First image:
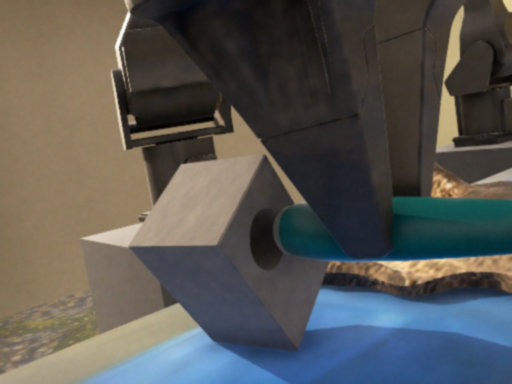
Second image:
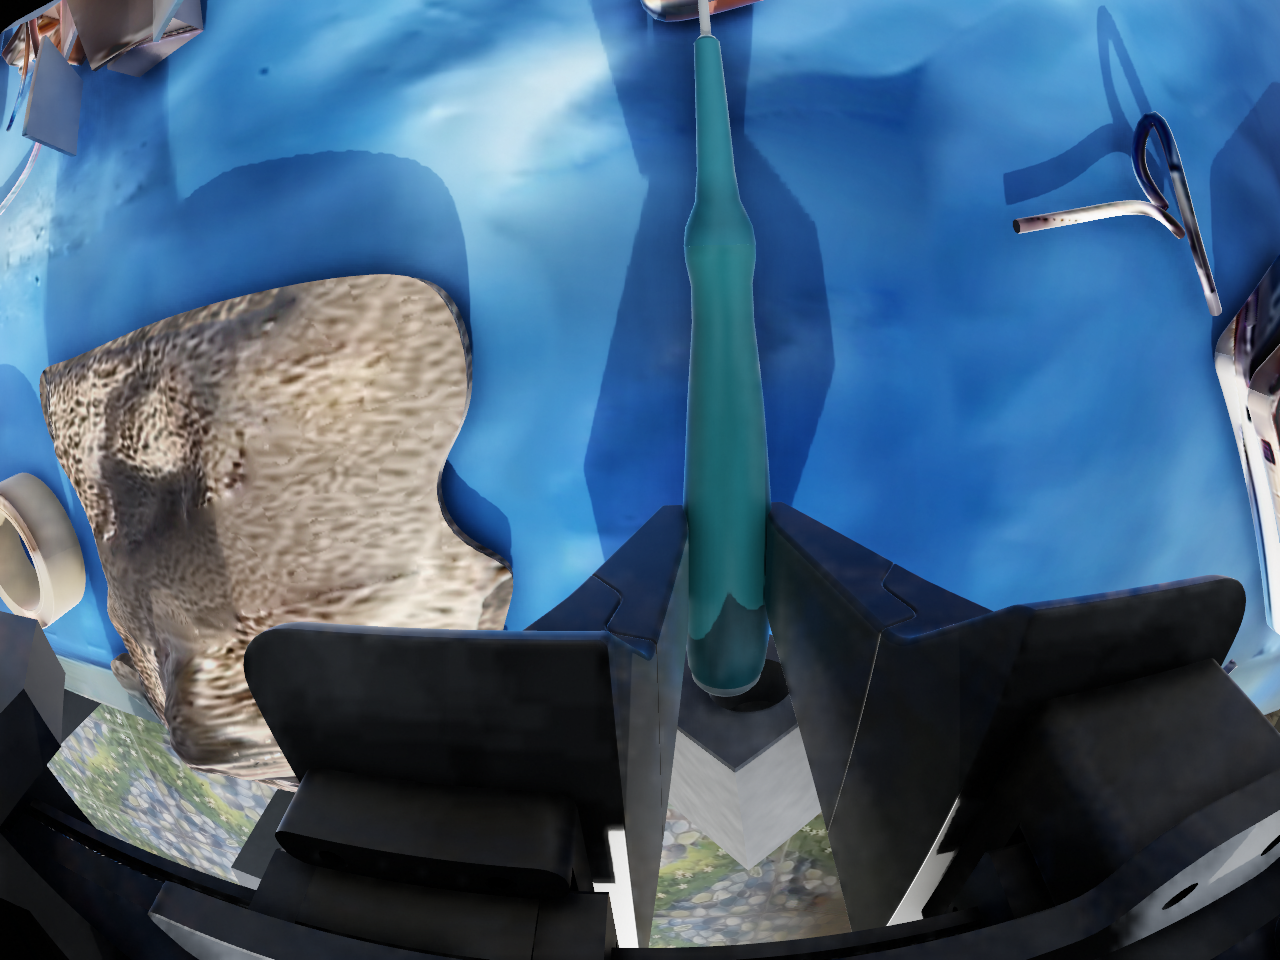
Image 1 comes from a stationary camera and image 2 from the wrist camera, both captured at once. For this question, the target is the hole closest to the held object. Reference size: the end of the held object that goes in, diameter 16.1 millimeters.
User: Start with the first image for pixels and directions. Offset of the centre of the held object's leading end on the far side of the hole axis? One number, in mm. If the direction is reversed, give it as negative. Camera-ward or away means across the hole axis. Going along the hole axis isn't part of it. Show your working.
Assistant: The first image: leading end at [284, 230], hole at [267, 239]
The second image: leading end at [726, 680], hole at [750, 683]
Let g be the gap along the axis, d the offset away from the first image's camera, and s the offset downward in the first image
s ≈ -2.3 mm
In the first image it looks 4.9 mm out along the axis: 0.83 g + 0.56 d + 0.01 s = 4.9
In the second image it looks -4.8 mm across the axis (right is positive): -0.99 d + 0.17 s = -4.8
Solving: g = 2.9 mm, d = 4.5 mm
Answer: 4.5
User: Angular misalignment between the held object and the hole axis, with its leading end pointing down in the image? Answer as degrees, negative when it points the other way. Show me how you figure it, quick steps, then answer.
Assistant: Leading end at [284, 230]
50 mm back along its center line: [459, 227]
If it were straight, that would be at [468, 225]
The difference has a component of 2.5 px down in the image
At about 4.42 px/mm, that's 2.5 / 4.42 = 0.6 mm
Its rear end leans asin(0.6 / 50) = 1° that way, so its leading end points up in the image
Answer: -1
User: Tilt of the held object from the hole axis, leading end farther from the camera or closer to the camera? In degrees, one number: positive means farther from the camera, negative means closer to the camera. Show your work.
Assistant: If it were straight, the held object would be seen about 58° from end-on
It's seen about 51° from end-on
Its rear end leans 58 - 51 = 7° closer to the camera, so its leading end points farther from the camera
Answer: 7
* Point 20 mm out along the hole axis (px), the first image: [332, 238]
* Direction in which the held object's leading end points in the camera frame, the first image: [-0.74, 0.06, 0.67]
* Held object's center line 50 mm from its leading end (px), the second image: [726, 437]
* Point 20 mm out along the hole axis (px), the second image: [740, 601]
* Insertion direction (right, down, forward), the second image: [0.18, 0.93, 0.32]
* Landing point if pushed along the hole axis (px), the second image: [727, 691]
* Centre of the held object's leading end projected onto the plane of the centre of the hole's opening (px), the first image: [276, 230]
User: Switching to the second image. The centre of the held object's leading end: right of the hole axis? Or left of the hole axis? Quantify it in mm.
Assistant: Left, 4.8 mm
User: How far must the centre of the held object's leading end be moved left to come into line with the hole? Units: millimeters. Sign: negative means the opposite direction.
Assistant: -4.8
